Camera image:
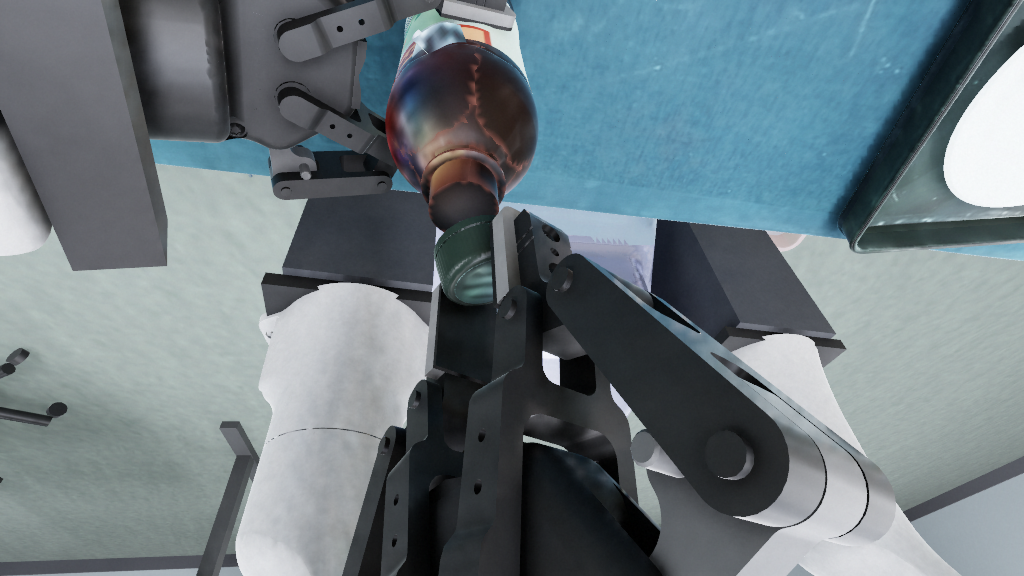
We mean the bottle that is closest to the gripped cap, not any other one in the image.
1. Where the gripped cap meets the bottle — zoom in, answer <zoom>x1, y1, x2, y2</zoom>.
<zoom>390, 170, 570, 350</zoom>
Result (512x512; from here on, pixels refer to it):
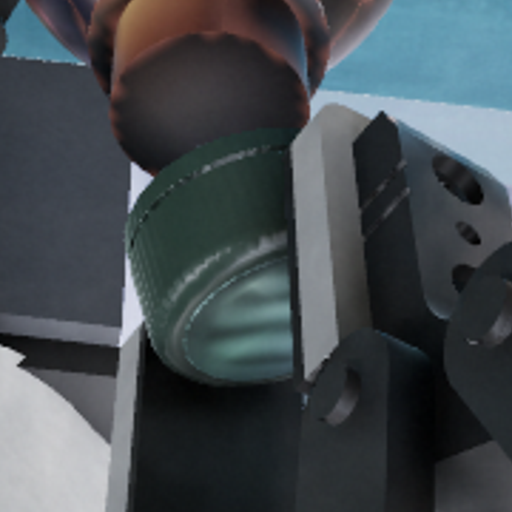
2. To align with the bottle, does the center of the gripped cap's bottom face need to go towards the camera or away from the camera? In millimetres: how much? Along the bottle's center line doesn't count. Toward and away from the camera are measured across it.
away, 0.7 mm
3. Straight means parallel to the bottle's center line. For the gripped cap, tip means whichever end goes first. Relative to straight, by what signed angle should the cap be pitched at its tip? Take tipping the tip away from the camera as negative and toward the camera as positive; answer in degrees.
-10°
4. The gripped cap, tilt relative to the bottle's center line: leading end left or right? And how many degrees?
left, 16 degrees
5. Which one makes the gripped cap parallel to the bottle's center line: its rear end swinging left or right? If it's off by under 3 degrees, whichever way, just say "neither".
left
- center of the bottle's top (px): (210, 116)
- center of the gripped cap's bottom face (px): (243, 212)
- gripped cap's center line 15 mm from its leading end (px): (283, 314)
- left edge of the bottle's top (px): (108, 116)
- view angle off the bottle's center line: 37 degrees
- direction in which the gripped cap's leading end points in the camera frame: [-0.33, -0.80, 0.50]
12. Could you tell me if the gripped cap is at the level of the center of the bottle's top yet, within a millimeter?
no
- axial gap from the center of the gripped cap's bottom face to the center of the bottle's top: 19.1 mm
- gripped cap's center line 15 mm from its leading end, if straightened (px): (246, 304)
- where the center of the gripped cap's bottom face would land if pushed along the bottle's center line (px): (241, 111)
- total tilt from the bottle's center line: 19 degrees
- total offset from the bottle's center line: 3.9 mm
